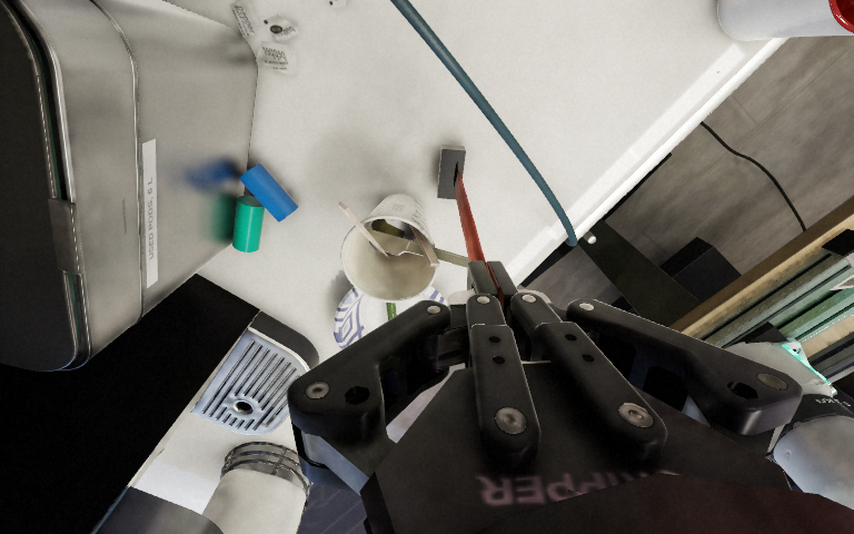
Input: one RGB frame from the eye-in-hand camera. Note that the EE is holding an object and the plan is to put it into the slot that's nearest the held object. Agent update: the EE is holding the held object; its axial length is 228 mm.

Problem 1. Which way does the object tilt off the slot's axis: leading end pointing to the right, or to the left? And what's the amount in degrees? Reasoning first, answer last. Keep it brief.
Leading end at [457, 182]
50 mm back along its center line: [460, 196]
If it were straight, that would be at [460, 197]
The difference has a component of 0.6 px to the right
At about 1.17 px/mm, that's 0.6 / 1.17 = 0.5 mm
Its back end leans asin(0.5 / 50) = 1° that way, so its leading end points to the left
Answer: 1° left
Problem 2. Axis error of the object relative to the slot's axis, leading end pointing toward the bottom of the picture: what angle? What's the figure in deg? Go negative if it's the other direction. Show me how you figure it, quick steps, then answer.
Leading end at [457, 182]
50 mm back along its center line: [460, 196]
If it were straight, that would be at [460, 197]
The difference has a component of 0.5 px toward the top of the picture
At about 1.14 px/mm, that's 0.5 / 1.14 = 0.4 mm
Its back end leans asin(0.4 / 50) = 0° that way
Answer: 0
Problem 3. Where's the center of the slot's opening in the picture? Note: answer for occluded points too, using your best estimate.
[455, 174]
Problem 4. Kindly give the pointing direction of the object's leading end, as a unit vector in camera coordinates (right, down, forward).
[0.01, -0.46, 0.89]
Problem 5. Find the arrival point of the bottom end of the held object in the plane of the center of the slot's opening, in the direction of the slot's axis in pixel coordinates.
[455, 176]
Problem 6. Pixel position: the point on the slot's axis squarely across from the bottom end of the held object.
[457, 180]
